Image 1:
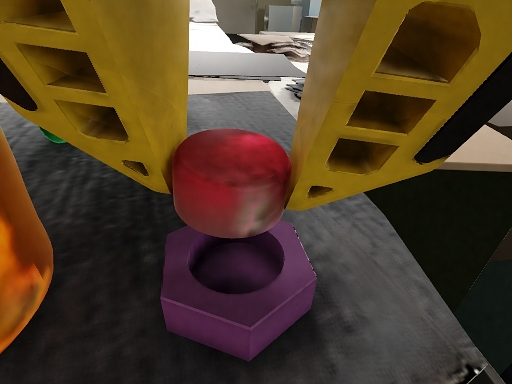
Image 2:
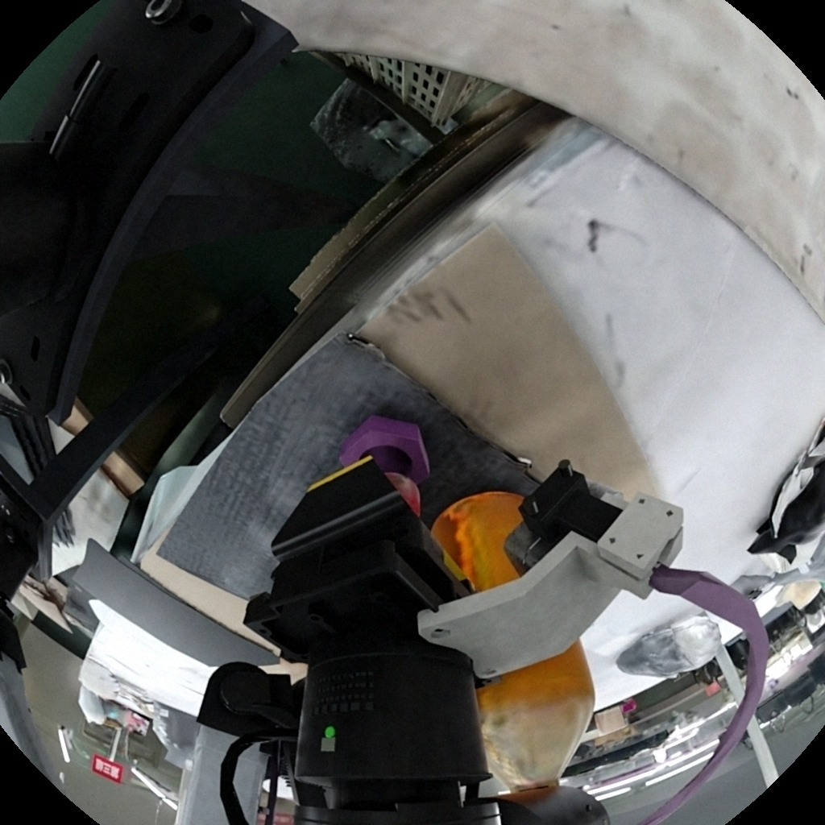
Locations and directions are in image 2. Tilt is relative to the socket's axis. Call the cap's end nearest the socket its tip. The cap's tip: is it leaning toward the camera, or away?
away

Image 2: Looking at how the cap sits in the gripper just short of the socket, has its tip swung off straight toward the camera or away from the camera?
Its tip has swung 6° away from the camera.

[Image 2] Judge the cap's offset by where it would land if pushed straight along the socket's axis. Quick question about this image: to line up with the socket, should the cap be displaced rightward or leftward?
It should be displaced leftward.
